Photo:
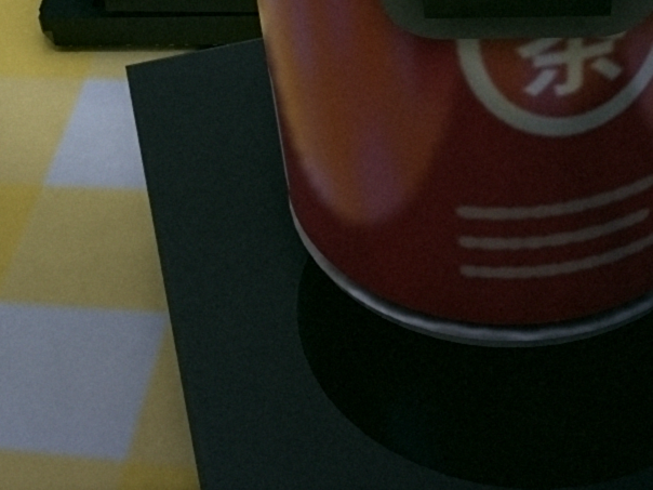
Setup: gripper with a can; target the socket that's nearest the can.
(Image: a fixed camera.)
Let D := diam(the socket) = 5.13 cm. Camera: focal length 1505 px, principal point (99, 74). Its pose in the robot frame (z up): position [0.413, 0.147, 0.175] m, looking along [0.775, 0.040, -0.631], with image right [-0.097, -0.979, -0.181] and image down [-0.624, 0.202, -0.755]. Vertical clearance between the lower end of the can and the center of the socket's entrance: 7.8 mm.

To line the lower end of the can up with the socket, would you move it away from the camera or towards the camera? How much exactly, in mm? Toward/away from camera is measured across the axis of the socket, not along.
Towards, 11.2 mm
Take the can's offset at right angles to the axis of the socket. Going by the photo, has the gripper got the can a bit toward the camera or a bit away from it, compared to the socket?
A bit away from the camera, 11.2 mm.
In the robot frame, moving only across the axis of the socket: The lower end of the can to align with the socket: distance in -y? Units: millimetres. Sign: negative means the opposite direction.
-1.8
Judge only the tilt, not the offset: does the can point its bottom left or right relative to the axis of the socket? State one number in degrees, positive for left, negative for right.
-0.6
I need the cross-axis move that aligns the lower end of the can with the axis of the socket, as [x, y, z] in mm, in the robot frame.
[-11.2, 1.8, 0.0]
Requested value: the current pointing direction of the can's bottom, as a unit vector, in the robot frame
[0.00, -0.01, -1.00]
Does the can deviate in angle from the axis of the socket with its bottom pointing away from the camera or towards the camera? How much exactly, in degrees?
Away, 0.4 degrees
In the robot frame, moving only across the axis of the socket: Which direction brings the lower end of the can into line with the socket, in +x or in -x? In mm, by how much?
-x, 11.2 mm
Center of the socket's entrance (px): (517, 299)
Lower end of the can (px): (502, 184)
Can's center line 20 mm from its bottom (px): (498, 57)
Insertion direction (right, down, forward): [0.18, 0.75, 0.63]
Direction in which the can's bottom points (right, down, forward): [0.19, 0.75, 0.63]
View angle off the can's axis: 44.6 degrees
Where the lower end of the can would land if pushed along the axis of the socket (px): (503, 229)
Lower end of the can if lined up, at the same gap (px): (516, 254)
